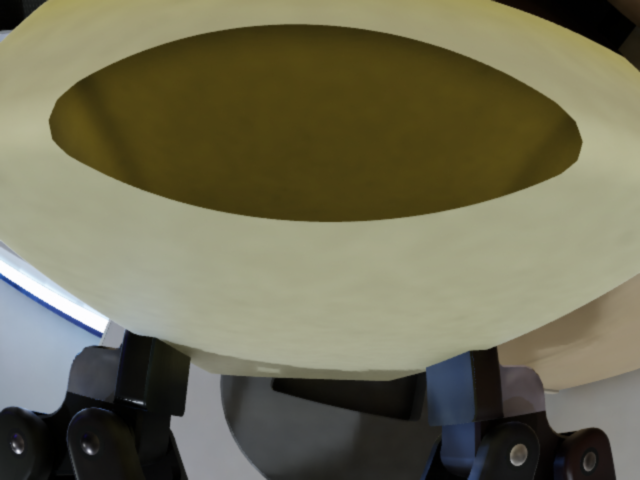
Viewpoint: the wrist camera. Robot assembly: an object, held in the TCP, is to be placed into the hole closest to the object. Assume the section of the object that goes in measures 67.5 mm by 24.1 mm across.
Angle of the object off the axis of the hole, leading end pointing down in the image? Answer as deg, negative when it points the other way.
-1

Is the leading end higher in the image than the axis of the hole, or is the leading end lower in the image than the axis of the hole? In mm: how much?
higher, 8.1 mm

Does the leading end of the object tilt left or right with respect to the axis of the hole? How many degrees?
0°

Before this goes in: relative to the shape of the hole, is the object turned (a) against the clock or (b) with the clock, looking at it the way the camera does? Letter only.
a

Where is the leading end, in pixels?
(301,348)

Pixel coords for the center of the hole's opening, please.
(353,379)

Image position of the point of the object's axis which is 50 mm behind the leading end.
(306,308)

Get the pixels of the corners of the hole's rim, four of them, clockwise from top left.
(285,332), (429,366), (419,422), (268,389)

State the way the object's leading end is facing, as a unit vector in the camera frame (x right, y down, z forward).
[-0.08, 0.48, 0.87]

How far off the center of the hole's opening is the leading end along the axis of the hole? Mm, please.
Unclear from nearly end-on: probably 21 to 38 mm. A look from the side would help.

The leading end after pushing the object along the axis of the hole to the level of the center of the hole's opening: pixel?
(299,362)

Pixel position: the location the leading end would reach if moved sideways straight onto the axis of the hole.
(369,370)

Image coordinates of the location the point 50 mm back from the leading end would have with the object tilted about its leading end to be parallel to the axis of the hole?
(307,305)

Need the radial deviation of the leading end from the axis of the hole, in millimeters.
26.0 mm
